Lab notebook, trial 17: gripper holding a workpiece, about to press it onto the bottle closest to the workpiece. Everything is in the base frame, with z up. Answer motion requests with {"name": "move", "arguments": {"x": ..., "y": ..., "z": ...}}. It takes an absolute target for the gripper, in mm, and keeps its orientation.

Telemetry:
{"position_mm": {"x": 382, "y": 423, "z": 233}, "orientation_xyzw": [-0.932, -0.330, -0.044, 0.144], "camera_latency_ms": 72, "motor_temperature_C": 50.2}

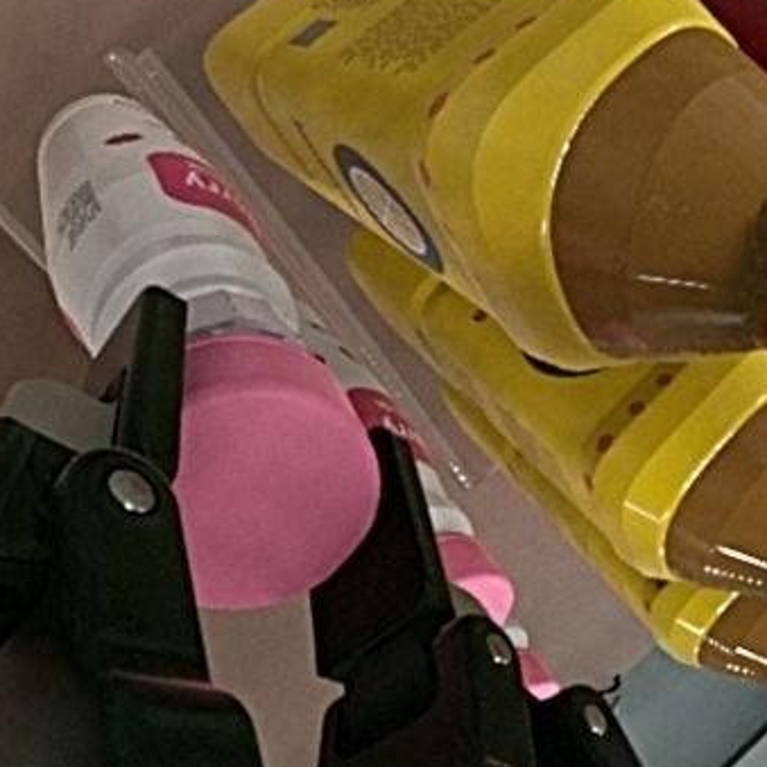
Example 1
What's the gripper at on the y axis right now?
423 mm
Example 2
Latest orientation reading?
[-0.932, -0.330, -0.044, 0.144]
